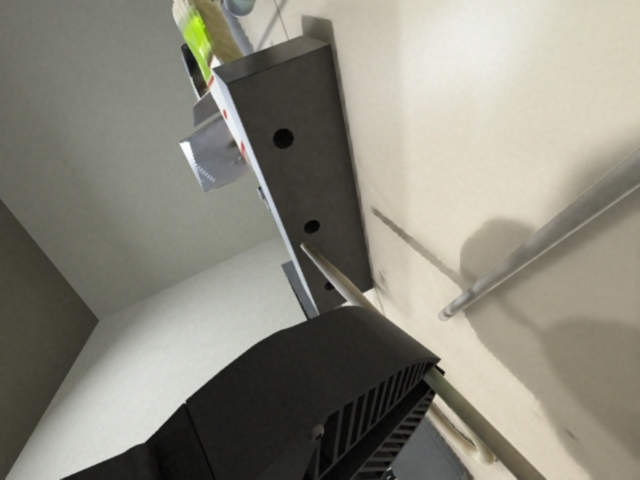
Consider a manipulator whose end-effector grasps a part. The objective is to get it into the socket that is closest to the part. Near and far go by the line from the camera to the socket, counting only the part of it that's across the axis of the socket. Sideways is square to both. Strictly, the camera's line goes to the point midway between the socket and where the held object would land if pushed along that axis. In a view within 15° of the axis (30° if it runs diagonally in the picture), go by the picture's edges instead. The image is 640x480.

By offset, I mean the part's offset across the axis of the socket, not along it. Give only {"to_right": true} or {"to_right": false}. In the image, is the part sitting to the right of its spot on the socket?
{"to_right": false}
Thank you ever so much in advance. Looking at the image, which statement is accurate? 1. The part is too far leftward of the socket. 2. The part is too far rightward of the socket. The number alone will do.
1
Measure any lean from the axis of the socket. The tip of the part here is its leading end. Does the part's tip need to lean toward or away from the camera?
It needs to lean toward the camera.
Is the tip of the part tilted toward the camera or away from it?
away
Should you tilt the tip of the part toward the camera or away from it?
toward
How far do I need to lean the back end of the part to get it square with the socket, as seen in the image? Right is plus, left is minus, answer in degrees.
-7°
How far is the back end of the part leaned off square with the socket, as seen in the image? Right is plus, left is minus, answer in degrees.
7°
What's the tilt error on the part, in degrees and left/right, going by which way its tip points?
7° left
